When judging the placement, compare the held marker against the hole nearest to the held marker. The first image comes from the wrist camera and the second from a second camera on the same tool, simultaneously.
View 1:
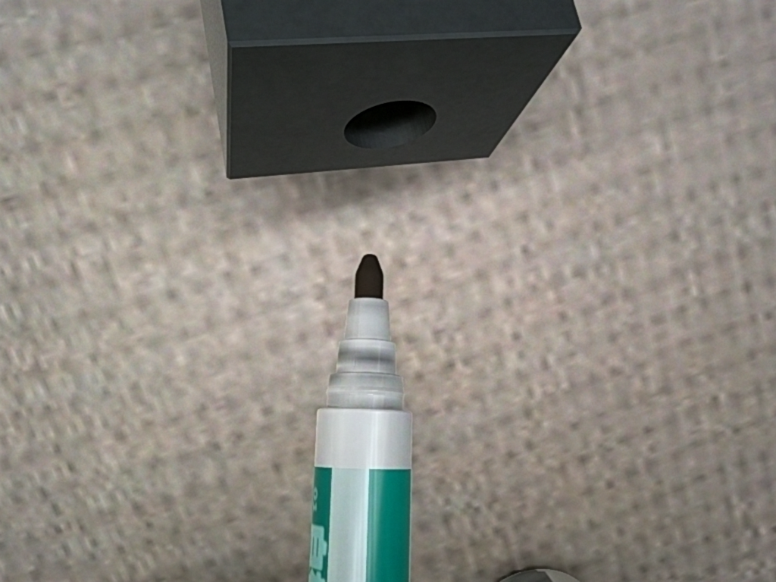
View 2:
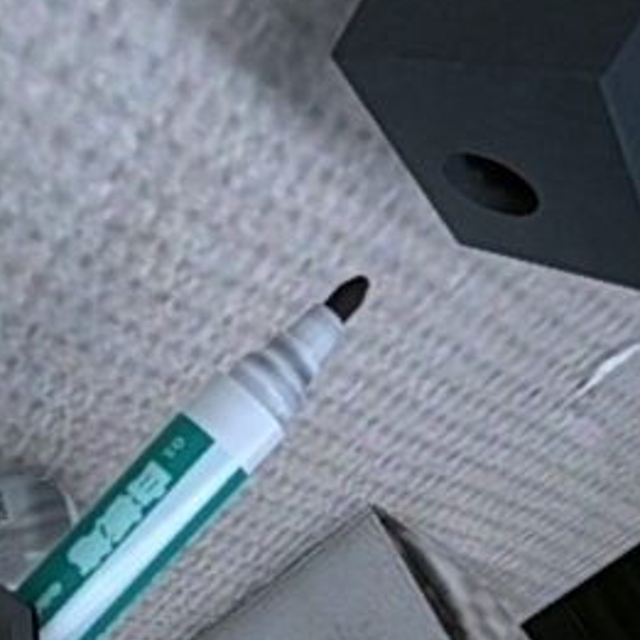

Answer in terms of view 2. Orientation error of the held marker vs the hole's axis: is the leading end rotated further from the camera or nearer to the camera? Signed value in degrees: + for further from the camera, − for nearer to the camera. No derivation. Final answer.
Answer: 6
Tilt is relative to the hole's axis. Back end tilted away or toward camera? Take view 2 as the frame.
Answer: toward
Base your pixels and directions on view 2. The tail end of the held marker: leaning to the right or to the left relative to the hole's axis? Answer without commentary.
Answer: left
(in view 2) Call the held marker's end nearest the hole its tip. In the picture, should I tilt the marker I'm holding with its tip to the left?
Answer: Yes
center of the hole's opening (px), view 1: x=390, y=126
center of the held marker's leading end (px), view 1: x=370, y=254
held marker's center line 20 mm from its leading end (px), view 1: x=366, y=370
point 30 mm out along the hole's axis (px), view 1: x=425, y=288
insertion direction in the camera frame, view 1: [-0.19, -0.95, 0.26]
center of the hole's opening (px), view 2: x=489, y=185
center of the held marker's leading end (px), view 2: x=365, y=278
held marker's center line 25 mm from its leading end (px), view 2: x=257, y=395
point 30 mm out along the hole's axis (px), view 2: x=380, y=356
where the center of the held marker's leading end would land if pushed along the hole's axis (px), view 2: x=441, y=155
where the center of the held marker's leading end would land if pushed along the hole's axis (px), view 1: x=348, y=145
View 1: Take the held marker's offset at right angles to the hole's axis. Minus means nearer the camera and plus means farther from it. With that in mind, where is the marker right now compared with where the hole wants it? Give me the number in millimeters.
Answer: +4.0 mm
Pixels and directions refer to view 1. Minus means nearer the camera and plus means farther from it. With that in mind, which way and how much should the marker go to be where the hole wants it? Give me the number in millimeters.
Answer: -4.0 mm
